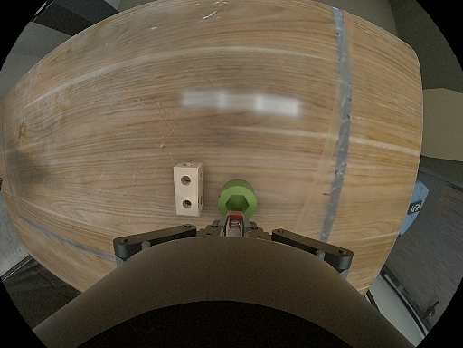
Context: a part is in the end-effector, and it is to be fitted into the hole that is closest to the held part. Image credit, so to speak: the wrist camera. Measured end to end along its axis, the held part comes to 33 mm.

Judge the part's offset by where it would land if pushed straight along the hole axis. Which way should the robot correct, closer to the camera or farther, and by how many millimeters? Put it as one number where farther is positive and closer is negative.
-8 mm
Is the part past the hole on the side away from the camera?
Yes
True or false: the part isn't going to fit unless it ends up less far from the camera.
True
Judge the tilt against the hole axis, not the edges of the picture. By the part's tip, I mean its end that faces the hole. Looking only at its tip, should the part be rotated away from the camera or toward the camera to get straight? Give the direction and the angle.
Toward the camera, 7°
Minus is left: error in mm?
-2 mm
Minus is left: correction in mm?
2 mm
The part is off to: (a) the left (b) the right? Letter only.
a
